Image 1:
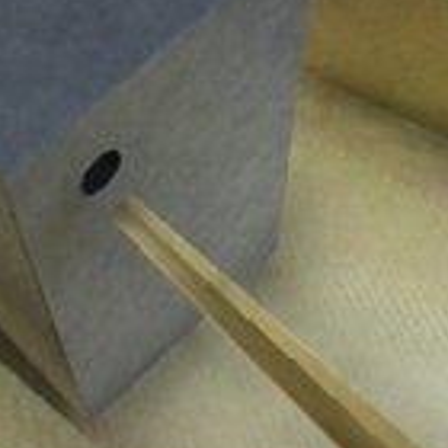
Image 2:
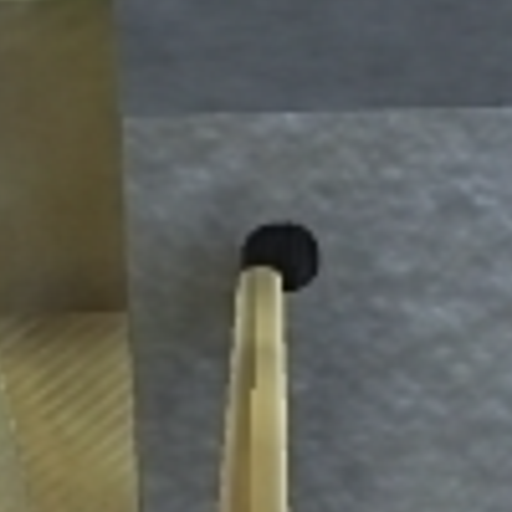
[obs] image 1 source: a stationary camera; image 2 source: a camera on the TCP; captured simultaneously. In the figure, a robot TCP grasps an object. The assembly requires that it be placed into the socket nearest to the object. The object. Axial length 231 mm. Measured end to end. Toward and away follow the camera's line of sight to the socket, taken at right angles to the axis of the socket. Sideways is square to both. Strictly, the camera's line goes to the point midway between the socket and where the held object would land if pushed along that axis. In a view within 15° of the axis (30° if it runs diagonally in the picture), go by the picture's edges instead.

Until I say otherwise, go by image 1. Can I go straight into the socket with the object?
No. Swing the object's rear end 4 deg toward the top of the picture, pivoting on its leading end. Move the object 1.3 mm toward the top of the picture and 0.9 mm away from the viewer. Then push it straight in.
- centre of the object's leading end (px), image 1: (123, 208)
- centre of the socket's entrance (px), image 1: (101, 172)
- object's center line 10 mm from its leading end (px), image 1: (205, 285)
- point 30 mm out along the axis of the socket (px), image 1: (402, 413)
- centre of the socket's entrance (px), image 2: (280, 258)
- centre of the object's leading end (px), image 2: (260, 285)
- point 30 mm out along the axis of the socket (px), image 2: (307, 497)
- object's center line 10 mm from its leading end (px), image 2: (258, 364)
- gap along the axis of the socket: 4.3 mm
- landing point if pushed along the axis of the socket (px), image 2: (257, 254)
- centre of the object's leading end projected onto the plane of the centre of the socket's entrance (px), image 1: (89, 180)
